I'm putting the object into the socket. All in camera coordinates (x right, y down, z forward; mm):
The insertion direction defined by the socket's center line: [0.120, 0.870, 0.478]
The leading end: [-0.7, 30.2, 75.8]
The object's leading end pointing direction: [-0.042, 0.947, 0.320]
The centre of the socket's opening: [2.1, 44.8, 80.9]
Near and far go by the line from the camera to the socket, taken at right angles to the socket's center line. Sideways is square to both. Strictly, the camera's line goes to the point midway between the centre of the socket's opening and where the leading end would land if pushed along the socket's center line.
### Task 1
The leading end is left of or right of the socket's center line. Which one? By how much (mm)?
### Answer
0.6 mm left
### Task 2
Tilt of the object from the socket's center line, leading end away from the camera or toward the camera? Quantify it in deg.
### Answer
9 degrees toward
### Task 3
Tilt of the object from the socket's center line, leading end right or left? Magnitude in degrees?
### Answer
11 degrees left
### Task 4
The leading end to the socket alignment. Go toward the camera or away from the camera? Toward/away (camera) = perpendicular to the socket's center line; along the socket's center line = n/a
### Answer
toward
